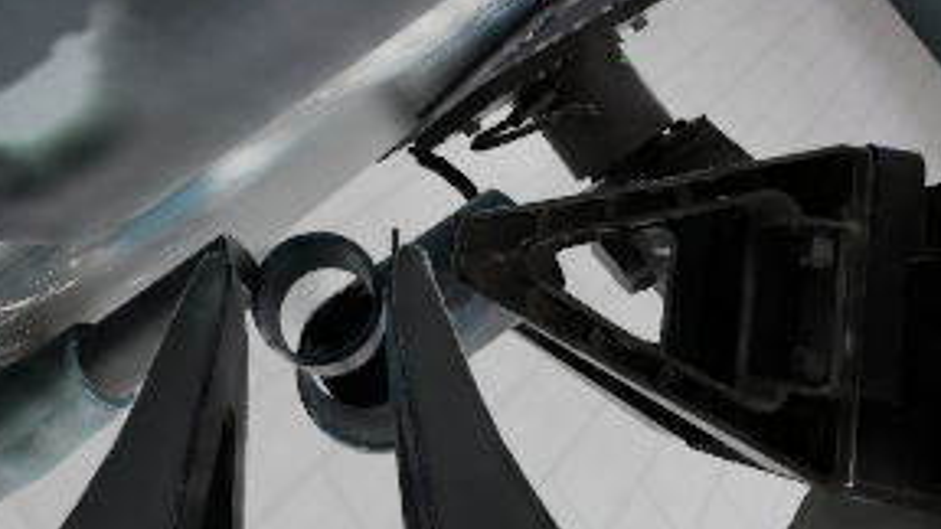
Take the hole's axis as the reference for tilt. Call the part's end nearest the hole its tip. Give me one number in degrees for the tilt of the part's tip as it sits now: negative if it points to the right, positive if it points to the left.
-6°

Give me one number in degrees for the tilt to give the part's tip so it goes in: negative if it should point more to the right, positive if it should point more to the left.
+6°

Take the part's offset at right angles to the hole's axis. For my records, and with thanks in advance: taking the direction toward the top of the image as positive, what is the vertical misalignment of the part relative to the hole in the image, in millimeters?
+8.3 mm

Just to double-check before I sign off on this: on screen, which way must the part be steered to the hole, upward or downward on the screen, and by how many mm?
Downward, 8.3 mm

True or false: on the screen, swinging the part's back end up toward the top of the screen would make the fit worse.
True

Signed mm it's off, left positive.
8.4 mm

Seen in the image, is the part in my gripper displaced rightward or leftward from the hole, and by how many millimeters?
Leftward, 8.4 mm
